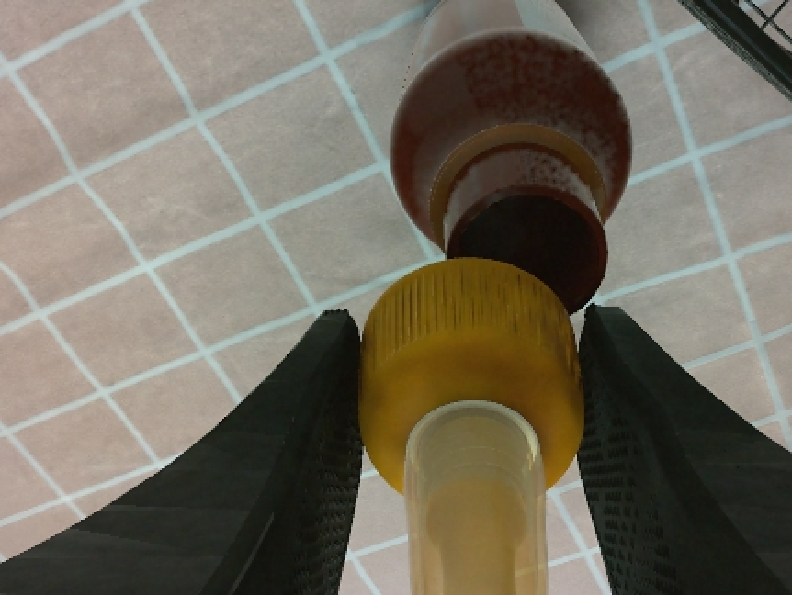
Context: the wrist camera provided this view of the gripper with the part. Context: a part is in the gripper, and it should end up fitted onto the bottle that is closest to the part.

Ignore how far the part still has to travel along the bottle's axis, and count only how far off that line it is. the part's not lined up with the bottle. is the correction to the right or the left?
to the right
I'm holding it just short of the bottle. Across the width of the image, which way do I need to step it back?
To the right.
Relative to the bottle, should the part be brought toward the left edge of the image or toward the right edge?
It should be brought toward the right edge.
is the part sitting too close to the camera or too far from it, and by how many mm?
too far from the camera, 12 mm
